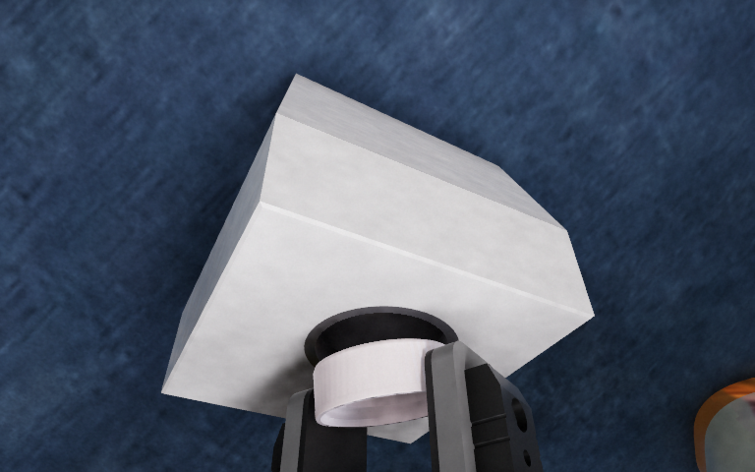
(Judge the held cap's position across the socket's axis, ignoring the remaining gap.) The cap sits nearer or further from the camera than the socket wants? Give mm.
Nearer, 7 mm.

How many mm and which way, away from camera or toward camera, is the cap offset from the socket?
7 mm toward the camera.

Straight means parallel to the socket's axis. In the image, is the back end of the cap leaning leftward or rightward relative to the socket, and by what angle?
Rightward, 7°

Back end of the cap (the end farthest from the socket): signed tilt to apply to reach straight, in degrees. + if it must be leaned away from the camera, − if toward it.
-13°

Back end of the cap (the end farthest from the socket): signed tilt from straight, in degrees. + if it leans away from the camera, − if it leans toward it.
13°

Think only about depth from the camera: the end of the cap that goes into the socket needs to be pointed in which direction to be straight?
Away from the camera
